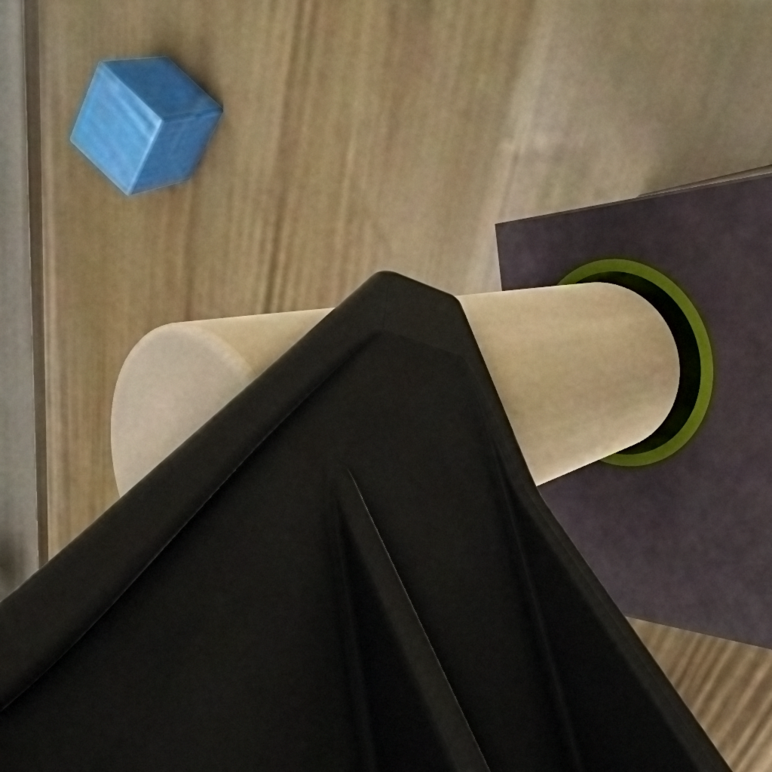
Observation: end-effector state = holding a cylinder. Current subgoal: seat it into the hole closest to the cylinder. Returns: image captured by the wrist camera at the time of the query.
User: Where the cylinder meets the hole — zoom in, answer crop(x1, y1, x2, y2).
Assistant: crop(352, 130, 772, 550)
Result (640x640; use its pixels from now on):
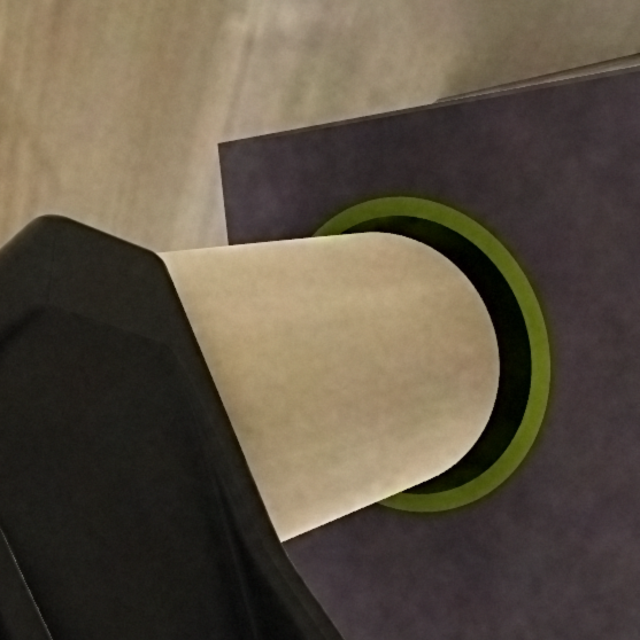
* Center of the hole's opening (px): (399, 356)
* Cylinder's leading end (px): (378, 359)
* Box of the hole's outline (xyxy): [288, 216, 530, 494]
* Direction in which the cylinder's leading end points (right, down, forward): [0.66, -0.14, 0.74]
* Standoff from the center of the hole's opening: 4.1 mm
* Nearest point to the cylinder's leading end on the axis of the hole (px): (380, 361)
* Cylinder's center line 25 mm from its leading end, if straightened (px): (243, 395)
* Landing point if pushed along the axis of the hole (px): (398, 354)
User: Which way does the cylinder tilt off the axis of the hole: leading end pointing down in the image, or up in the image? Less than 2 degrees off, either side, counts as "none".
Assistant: none
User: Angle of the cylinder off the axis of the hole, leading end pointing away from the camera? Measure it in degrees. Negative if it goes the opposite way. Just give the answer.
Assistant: 6
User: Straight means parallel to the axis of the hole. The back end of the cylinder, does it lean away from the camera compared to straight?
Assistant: No
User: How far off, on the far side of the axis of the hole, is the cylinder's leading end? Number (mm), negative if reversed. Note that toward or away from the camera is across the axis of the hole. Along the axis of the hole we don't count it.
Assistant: 0.2
